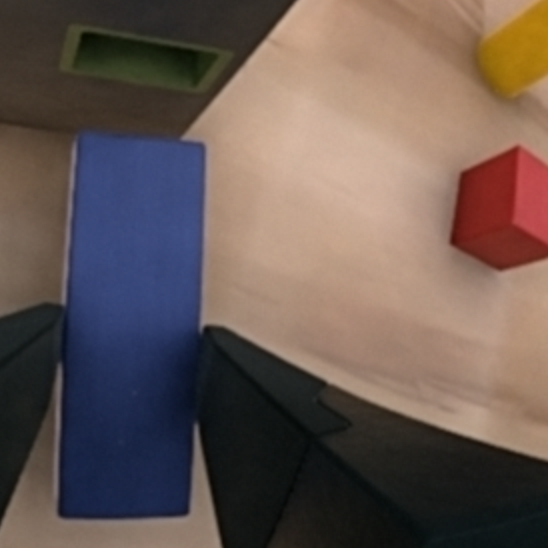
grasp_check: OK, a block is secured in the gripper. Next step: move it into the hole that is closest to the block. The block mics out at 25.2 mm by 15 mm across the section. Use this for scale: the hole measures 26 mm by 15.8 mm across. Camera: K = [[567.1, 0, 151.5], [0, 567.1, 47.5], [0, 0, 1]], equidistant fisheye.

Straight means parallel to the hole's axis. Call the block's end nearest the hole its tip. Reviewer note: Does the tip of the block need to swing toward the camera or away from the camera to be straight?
The tip needs to swing 8° away from the camera.
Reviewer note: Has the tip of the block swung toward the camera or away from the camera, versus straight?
The tip has swung 8° toward the camera.
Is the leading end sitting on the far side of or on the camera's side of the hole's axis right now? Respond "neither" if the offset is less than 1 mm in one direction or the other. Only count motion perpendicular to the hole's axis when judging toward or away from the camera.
Far side
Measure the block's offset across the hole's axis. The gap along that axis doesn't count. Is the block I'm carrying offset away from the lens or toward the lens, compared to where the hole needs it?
It's offset away from the lens.
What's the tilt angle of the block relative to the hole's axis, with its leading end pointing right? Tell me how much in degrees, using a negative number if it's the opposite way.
-1
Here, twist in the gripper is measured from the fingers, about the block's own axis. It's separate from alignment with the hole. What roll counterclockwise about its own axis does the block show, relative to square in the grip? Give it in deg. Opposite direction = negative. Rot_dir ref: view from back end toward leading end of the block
-9
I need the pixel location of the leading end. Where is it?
(137, 143)
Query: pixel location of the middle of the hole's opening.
(143, 62)
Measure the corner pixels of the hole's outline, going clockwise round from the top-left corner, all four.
(82, 30), (221, 53), (194, 88), (71, 69)
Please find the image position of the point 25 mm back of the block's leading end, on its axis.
(131, 267)
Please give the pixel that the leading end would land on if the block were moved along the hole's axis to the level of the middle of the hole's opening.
(141, 89)
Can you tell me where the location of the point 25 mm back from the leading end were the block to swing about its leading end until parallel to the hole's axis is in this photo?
(129, 265)
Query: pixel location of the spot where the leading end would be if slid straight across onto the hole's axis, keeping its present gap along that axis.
(139, 120)
